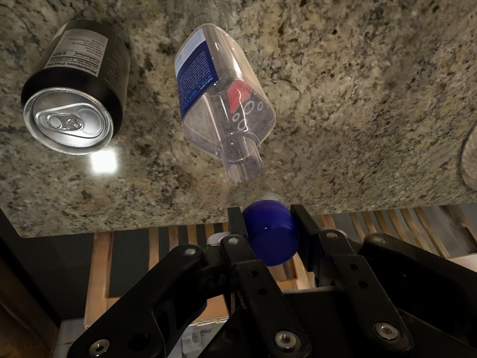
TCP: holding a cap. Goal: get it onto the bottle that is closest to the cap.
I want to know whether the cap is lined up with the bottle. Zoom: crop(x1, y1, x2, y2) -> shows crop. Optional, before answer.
crop(170, 90, 340, 260)
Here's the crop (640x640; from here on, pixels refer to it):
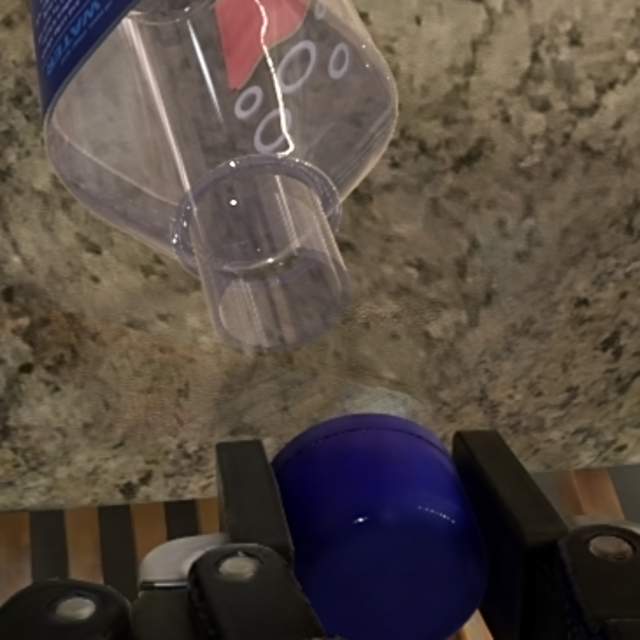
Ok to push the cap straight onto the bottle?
No. Swing the cap's tail end 16 deg away from the camera, pivoting on its leading end. Shift the cap 2.3 mm left and 7.0 mm towards the camera. Then push it straight on.
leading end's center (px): [357, 495]
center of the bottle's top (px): [280, 302]
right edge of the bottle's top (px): [350, 280]
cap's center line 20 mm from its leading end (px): [382, 585]
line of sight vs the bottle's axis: 46 deg
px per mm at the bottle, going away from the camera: 4.0
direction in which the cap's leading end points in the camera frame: [-0.10, -0.50, 0.86]
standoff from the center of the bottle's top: 37.8 mm
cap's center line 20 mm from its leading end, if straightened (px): [394, 608]
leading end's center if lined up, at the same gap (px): [334, 474]
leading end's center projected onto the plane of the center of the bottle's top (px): [301, 325]
